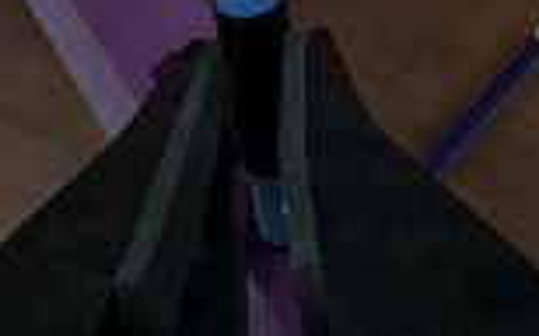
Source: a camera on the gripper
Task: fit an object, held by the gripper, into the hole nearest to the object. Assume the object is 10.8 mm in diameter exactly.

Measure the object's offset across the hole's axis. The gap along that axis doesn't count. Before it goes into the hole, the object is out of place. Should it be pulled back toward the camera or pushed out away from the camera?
Pushed out
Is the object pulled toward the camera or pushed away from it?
pulled
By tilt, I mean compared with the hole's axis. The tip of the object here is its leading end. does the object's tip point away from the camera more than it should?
no
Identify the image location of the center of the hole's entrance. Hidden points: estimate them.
[293, 222]
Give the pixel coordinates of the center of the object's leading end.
[290, 226]
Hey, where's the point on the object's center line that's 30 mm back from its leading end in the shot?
[259, 54]
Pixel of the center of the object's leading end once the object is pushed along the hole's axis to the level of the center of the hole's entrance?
[292, 237]
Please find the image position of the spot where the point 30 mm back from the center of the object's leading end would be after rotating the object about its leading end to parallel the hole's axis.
[258, 77]
